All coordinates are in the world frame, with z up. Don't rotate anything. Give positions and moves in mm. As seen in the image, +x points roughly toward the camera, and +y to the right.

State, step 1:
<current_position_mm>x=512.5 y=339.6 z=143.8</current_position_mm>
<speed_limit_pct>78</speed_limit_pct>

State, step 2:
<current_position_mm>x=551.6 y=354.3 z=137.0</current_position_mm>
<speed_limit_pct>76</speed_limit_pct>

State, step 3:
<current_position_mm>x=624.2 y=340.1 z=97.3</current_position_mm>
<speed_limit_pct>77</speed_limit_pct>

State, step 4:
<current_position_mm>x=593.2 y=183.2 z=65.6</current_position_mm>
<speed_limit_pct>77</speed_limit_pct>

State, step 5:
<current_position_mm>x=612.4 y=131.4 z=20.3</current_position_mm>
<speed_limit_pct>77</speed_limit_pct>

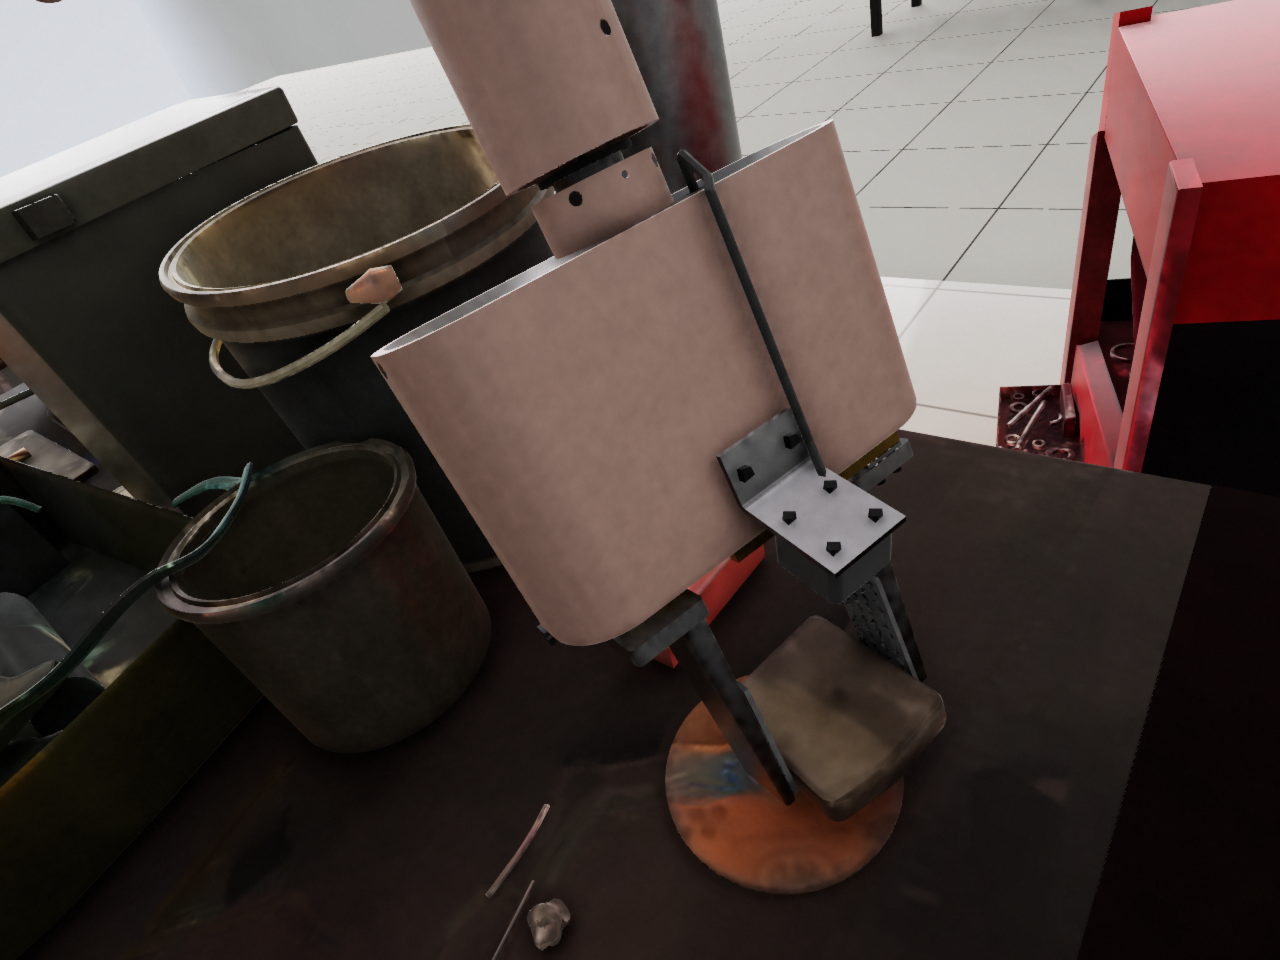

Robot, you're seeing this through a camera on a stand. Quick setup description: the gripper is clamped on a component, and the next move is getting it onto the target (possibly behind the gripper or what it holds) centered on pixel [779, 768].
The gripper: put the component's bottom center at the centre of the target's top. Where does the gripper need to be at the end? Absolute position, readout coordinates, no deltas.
x=618.3 y=107.8 z=2.4

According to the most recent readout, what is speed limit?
77%

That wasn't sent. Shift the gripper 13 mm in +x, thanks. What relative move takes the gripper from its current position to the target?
x=13.0 y=0.0 z=0.0
